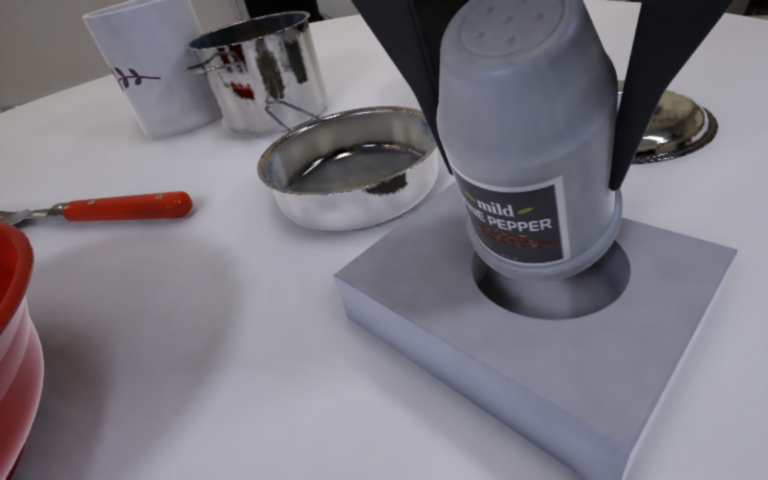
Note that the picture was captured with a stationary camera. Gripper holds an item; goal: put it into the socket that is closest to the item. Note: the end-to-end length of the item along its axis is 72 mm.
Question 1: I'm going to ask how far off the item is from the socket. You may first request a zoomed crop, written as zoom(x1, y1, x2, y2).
zoom(250, 0, 690, 440)
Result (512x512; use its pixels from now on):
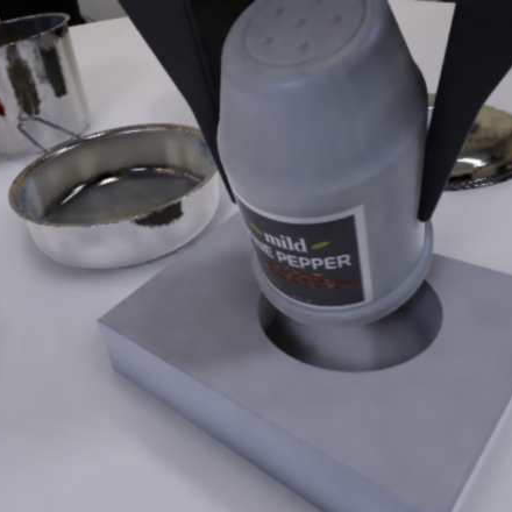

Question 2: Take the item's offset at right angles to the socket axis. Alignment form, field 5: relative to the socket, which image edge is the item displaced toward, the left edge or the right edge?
Left edge

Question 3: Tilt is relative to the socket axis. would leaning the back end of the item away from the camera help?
yes

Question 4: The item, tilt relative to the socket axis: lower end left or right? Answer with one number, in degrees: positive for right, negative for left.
4.7

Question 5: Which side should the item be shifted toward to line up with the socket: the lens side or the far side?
the lens side

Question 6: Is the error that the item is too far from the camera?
Yes
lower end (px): (337, 250)
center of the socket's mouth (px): (345, 304)
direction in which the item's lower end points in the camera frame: [0.37, 0.45, 0.82]
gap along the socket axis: 12 mm
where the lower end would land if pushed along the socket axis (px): (336, 285)
